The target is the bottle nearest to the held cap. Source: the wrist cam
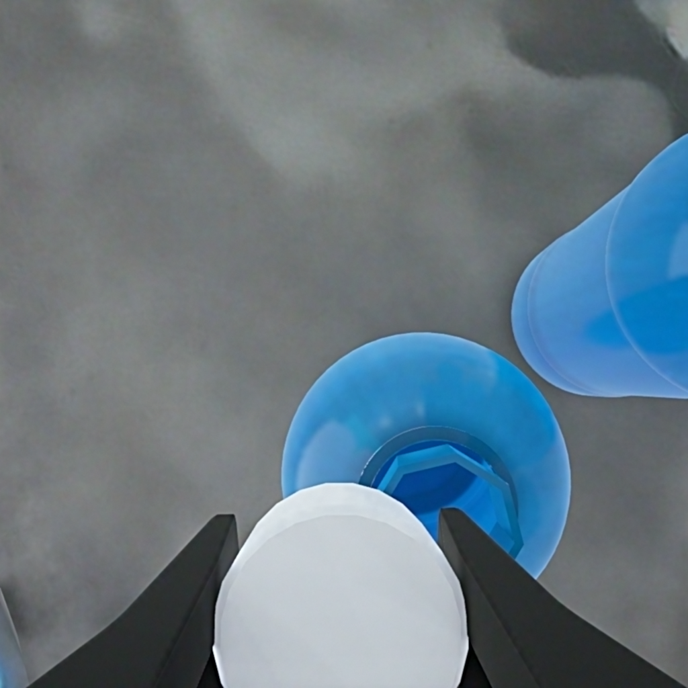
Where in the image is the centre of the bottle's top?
(444,530)
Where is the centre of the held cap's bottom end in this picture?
(339,587)
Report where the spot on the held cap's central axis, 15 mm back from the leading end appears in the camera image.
(340,615)
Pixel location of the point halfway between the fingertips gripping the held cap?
(338,543)
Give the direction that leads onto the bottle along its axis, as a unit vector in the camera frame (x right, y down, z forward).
[0.06, 0.06, 1.00]
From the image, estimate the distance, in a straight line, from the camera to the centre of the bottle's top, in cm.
13.0 cm
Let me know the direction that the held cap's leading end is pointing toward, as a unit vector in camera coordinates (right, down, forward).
[-0.01, 0.07, 1.00]
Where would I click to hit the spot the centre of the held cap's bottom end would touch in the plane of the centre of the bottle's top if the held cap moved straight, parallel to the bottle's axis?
(344,569)
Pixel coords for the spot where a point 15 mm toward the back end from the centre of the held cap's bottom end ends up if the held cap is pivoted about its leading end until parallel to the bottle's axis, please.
(331,617)
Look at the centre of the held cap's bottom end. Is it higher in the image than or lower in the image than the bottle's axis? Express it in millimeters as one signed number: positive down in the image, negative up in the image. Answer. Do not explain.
6.3
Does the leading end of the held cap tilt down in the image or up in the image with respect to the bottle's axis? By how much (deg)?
1° down
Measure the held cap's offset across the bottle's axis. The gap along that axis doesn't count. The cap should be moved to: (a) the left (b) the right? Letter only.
b
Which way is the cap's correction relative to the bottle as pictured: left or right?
Right
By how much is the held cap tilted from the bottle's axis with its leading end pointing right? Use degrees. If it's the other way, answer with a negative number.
-4
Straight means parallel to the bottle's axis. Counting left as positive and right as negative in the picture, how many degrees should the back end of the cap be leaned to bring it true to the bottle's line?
4°
